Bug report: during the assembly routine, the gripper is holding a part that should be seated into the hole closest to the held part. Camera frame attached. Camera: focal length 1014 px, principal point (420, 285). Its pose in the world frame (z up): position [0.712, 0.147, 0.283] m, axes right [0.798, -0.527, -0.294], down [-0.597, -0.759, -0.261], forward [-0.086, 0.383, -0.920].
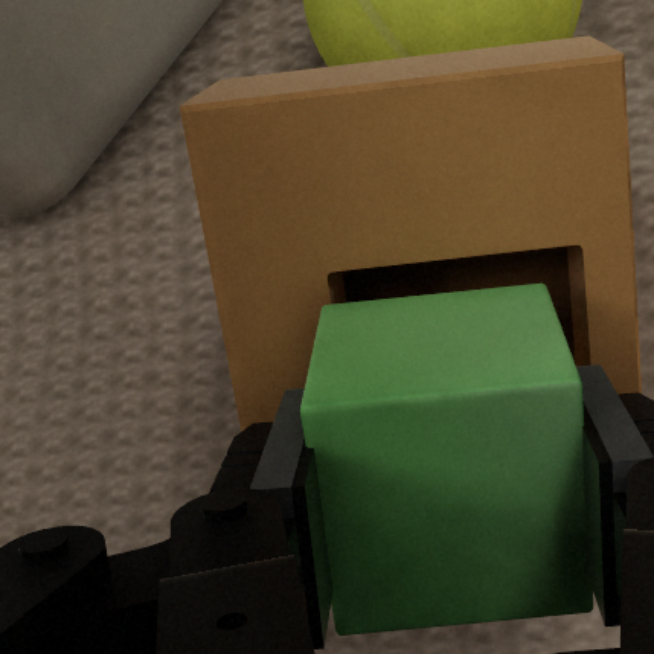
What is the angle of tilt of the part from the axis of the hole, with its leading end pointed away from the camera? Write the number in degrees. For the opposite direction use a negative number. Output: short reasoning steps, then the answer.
If it were straight, the part would be seen about 24° from end-on
It's seen about 27° from end-on
Its rear end leans 27 - 24 = 3° farther from the camera, so its leading end points closer to the camera
Answer: -3
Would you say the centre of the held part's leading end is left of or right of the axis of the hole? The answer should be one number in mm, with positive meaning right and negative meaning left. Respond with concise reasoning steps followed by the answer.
Leading end at (443, 393), hole at (466, 376)
Gap along the axis ≈ 1.4 mm
Pushed straight in, it lands at (443, 390)
Its miss has a component of 24.2 px left
Scale that way ≈ 6.01 px/mm
Offset = 24.2 / 6.01 = 4.0 mm
Answer: -4.0
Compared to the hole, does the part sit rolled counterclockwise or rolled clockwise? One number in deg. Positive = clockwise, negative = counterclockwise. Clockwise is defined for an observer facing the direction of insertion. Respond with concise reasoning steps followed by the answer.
Across its leading end, its midline runs from (335, 404) to (552, 382)
Matched to the hole, that would run from (335, 405) to (552, 381)
So it's rolled about 1° clockwise
Answer: 1
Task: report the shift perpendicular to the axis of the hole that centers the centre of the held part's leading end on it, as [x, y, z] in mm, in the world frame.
[4.5, -0.5, 0.2]
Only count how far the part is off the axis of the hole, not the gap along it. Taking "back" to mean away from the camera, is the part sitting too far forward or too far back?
too far back
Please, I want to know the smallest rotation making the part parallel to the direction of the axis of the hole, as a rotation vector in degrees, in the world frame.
[-2, 1, 0]
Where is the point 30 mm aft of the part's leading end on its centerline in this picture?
(451, 491)
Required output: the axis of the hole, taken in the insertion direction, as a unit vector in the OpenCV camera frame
[0.00, -0.31, 0.95]
